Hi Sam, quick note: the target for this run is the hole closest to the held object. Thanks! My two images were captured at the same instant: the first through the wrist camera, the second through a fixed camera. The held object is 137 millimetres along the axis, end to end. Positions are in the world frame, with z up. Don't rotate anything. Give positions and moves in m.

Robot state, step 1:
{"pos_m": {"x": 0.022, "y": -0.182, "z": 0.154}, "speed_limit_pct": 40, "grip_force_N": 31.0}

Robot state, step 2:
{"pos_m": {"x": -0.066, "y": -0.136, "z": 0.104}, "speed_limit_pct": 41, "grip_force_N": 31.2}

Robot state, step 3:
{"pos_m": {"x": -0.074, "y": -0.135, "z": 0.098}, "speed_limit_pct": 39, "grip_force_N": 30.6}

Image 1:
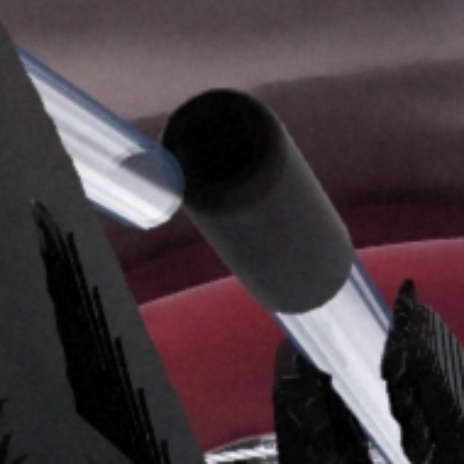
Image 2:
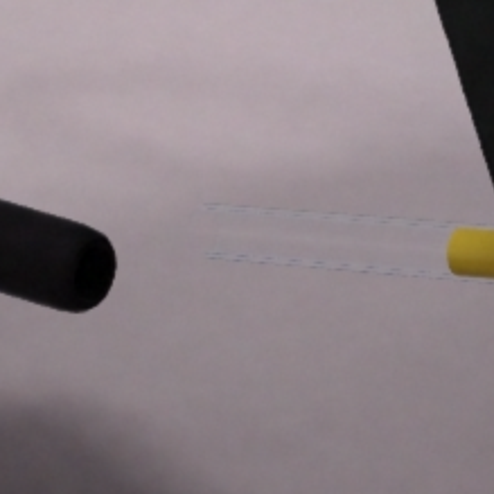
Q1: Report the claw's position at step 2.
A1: {"x": -0.066, "y": -0.136, "z": 0.104}
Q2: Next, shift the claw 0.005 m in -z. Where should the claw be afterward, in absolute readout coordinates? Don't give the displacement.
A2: {"x": -0.074, "y": -0.135, "z": 0.093}
